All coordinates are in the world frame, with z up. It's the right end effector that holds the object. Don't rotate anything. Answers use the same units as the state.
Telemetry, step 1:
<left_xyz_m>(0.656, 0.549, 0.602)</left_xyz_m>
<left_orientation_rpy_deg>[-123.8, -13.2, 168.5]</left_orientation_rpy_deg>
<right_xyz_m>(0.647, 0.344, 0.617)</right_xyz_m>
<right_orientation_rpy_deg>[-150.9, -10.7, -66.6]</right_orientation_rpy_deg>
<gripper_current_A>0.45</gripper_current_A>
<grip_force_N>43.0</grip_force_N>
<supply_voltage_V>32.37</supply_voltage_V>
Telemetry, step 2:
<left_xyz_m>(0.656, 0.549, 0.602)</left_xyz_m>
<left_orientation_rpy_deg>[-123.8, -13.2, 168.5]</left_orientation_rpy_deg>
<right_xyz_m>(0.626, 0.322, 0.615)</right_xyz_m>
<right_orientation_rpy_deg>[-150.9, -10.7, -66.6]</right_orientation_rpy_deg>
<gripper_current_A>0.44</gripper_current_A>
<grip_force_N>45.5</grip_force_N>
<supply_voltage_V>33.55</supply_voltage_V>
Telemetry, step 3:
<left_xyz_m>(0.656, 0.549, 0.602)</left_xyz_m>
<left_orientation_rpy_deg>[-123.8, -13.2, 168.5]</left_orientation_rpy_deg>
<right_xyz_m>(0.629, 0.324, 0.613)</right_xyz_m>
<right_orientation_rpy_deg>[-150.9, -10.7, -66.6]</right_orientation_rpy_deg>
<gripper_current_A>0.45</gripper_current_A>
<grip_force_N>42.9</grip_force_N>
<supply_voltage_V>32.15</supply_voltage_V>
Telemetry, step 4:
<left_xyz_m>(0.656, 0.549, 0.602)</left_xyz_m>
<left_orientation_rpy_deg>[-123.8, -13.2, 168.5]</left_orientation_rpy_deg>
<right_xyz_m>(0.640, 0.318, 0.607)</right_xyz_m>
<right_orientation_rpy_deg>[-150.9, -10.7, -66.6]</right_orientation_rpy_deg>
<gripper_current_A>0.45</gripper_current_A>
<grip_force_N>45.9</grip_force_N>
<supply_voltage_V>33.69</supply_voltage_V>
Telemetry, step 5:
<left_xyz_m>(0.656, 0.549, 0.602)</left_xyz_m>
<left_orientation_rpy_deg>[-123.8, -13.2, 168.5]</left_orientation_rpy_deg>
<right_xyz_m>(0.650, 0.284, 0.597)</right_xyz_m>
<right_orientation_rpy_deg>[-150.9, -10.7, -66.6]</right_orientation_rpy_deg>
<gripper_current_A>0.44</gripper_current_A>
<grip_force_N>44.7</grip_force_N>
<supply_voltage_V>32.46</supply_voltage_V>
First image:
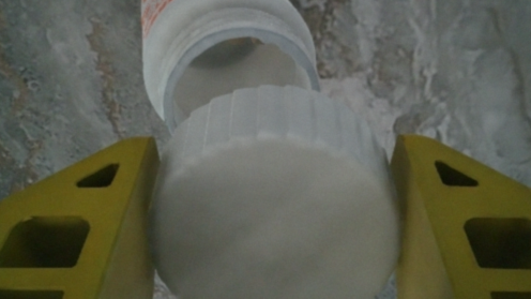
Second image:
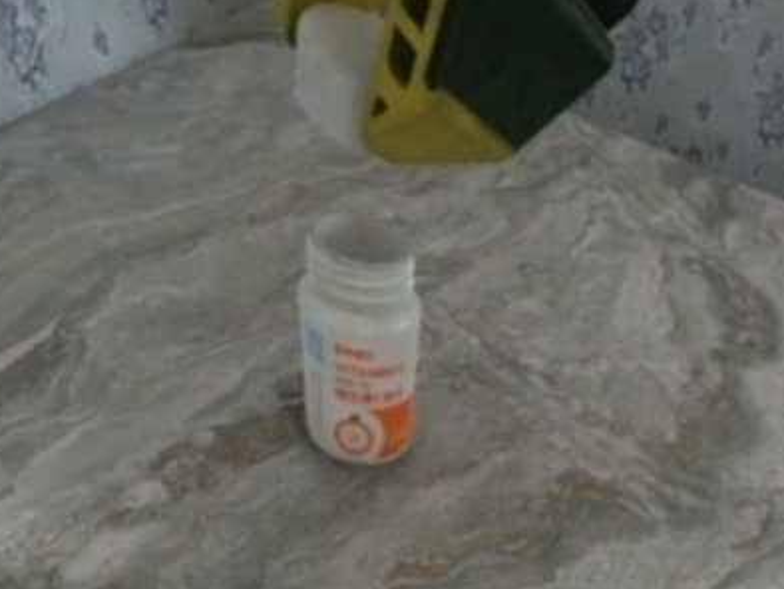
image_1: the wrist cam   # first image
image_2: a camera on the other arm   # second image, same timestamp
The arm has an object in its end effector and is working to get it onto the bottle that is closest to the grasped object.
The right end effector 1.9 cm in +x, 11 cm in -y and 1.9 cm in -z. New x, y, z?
(0.669, 0.174, 0.578)
